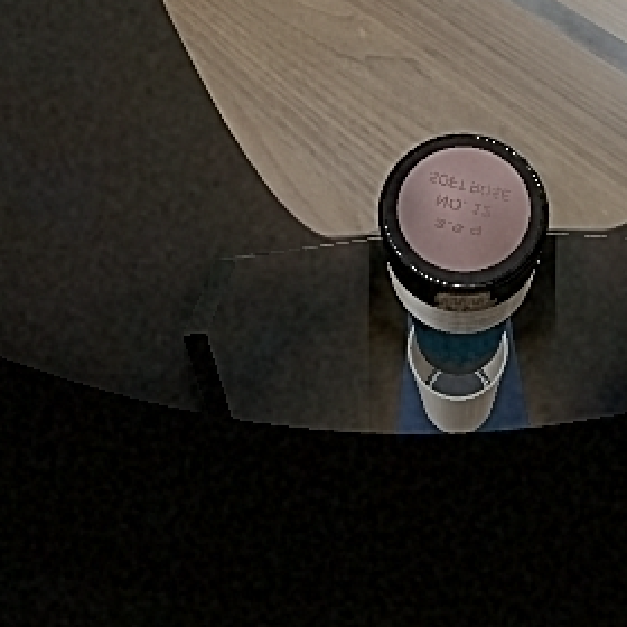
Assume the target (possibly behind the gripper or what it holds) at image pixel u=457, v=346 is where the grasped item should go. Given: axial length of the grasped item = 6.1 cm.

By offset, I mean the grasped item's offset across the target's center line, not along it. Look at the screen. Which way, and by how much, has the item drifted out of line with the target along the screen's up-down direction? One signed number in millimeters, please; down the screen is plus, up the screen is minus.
-2 mm
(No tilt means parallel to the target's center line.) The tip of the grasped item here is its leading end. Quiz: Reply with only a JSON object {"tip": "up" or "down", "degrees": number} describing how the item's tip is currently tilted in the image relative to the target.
{"tip": "up", "degrees": 2}
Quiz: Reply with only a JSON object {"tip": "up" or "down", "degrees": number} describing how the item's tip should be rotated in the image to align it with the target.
{"tip": "down", "degrees": 2}
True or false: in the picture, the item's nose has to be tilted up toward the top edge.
False
